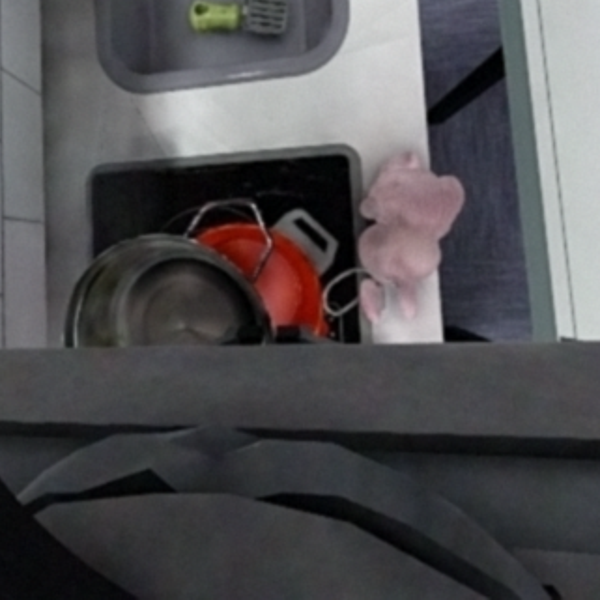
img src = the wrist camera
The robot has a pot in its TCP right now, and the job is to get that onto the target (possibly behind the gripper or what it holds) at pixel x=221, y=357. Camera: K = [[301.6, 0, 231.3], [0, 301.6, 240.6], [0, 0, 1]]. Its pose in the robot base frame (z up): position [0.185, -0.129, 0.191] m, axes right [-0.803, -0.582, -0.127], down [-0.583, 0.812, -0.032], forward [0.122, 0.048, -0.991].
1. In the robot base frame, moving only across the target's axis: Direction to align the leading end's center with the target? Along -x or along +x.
-x
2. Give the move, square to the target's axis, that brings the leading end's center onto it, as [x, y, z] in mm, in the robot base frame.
[-27.2, 18.8, 0.0]
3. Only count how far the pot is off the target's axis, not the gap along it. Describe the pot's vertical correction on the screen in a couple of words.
Move it down
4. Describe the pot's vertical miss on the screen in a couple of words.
Too far up
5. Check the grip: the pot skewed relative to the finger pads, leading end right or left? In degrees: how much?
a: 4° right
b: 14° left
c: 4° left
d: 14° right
a
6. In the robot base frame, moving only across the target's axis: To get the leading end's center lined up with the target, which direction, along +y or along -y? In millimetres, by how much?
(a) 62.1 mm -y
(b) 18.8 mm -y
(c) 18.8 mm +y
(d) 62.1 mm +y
c
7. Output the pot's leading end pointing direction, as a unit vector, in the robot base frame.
[-0.03, -0.13, -0.99]
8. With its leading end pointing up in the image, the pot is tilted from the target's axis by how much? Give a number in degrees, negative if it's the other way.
5
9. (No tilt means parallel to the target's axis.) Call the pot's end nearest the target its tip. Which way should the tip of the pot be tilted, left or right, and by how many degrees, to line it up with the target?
Left, 6 degrees
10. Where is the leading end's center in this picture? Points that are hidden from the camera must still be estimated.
(186, 327)
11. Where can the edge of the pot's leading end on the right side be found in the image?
(262, 332)
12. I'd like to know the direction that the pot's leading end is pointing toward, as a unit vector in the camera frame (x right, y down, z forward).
[0.22, -0.06, 0.97]
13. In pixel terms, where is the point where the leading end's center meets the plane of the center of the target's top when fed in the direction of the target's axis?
(205, 310)
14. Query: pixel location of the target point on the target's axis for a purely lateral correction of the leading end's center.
(207, 388)
